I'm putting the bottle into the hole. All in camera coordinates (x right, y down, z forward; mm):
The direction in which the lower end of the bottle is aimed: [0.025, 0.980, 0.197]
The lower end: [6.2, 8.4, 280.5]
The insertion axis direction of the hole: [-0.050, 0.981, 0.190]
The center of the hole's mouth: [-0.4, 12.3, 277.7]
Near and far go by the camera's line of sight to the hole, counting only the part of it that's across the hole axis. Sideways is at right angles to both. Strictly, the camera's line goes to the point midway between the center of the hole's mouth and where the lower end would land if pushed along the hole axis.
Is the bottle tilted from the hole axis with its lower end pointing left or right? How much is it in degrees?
Right, 4 degrees

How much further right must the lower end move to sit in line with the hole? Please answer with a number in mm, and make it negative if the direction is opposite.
-6

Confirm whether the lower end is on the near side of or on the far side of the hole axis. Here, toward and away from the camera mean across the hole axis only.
Far side

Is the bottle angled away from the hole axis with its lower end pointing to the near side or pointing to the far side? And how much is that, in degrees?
Far side, 1 degree
